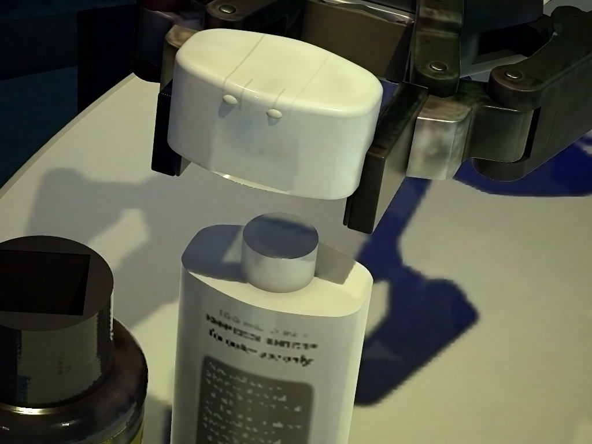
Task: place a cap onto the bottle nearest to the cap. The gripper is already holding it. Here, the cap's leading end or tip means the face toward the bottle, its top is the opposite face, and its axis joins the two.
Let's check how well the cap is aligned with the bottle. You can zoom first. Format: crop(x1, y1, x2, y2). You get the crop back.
crop(120, 10, 440, 330)
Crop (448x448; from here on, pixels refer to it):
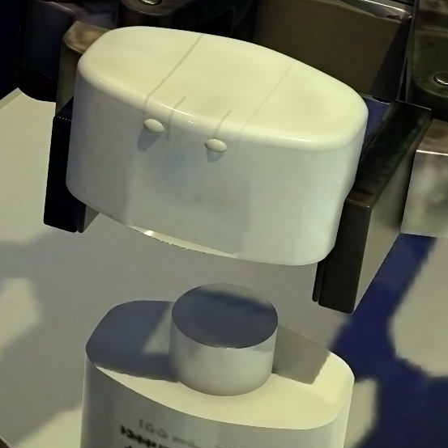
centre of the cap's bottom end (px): (205, 202)
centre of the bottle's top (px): (225, 315)

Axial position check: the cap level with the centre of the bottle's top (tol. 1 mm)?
no
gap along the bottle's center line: 21 mm
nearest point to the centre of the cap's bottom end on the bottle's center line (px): (235, 215)
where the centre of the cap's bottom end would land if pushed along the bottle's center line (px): (195, 302)

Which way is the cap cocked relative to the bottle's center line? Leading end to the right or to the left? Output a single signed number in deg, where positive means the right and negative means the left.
-3

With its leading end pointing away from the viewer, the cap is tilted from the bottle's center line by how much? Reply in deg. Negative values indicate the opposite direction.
-4

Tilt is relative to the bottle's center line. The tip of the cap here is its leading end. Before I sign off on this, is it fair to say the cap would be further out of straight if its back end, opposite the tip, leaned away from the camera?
Yes

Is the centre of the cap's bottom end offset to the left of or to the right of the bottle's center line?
left

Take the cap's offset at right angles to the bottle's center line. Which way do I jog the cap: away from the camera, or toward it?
toward
